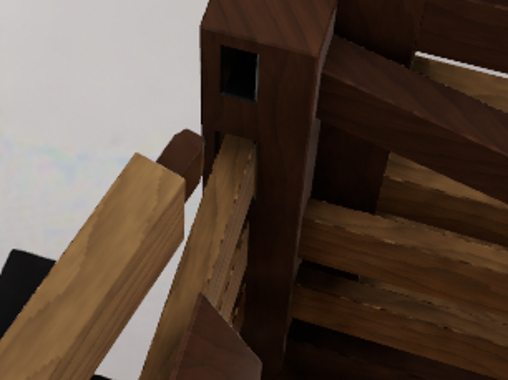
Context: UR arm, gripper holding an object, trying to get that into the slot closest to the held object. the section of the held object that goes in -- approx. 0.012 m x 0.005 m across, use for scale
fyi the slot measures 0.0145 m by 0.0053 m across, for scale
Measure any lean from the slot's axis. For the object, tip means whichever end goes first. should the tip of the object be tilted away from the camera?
yes

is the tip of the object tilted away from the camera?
no

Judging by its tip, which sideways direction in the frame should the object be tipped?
Left

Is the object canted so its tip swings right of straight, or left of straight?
Right

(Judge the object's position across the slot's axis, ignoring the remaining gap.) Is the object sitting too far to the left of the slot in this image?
Yes

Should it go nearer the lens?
No

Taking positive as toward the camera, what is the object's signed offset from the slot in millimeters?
+1.7 mm
